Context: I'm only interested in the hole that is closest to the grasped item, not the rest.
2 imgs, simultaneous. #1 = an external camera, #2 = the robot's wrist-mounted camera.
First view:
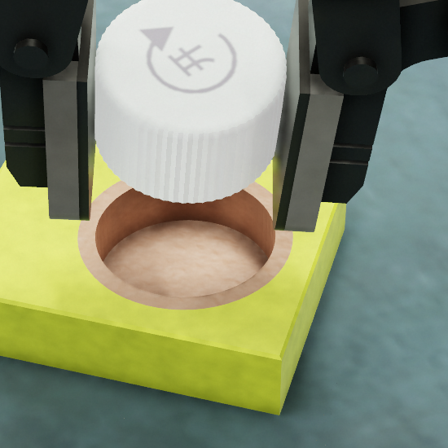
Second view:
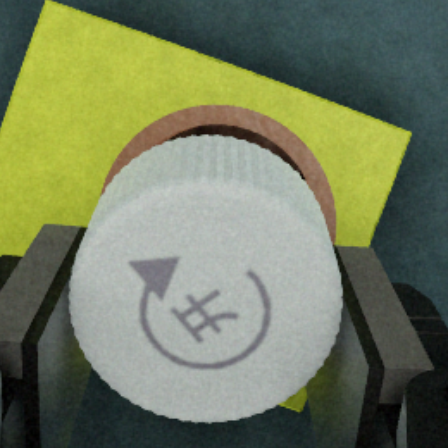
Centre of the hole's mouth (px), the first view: (185, 234)
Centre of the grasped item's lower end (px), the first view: (186, 129)
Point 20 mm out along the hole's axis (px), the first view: (183, 148)
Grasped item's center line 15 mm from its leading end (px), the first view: (190, 72)
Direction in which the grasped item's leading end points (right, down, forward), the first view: [-0.05, 0.54, 0.84]
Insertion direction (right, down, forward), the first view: [0.01, 0.72, 0.70]
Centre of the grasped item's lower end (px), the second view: (208, 249)
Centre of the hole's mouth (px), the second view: (215, 225)
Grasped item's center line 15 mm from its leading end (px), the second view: (205, 299)
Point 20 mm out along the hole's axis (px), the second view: (206, 244)
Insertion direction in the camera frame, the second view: [0.03, -0.09, 1.00]
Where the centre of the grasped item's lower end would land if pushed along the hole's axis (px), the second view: (218, 225)
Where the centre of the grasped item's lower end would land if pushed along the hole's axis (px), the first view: (188, 234)
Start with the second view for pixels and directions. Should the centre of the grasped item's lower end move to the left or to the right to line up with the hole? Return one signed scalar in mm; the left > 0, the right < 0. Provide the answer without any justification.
0.5
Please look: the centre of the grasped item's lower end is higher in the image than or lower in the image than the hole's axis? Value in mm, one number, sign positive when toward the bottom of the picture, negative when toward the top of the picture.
0.0
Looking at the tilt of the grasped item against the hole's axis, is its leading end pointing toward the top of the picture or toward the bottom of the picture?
Up
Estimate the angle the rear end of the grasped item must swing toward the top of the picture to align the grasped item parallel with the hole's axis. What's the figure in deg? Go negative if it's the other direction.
13
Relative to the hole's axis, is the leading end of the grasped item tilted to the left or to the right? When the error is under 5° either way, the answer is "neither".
neither
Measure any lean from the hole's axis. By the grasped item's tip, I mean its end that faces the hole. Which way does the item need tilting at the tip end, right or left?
Right
